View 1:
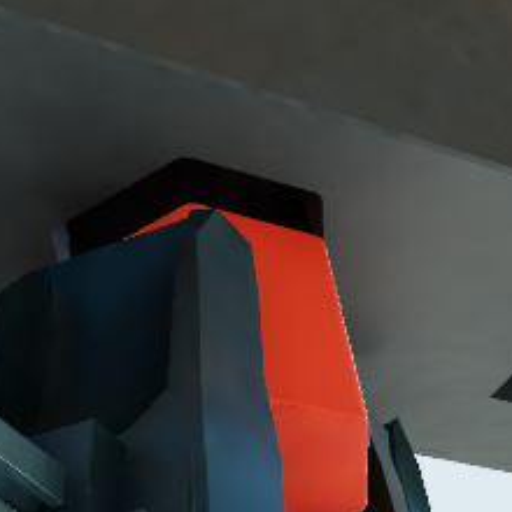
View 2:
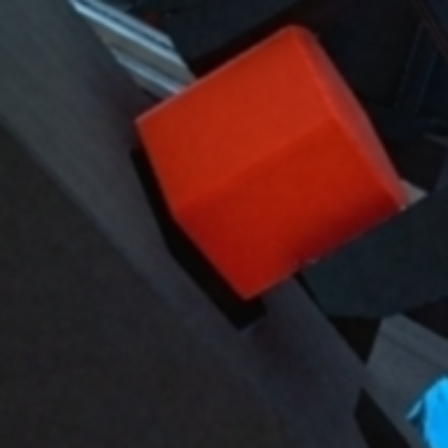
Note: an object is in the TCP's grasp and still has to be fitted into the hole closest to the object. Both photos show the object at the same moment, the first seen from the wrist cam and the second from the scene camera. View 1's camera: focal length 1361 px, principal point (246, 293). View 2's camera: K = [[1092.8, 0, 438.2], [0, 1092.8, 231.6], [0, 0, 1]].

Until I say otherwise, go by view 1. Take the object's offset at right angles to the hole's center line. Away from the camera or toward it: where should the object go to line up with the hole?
Toward it

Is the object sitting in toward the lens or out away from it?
out

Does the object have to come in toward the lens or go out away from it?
in
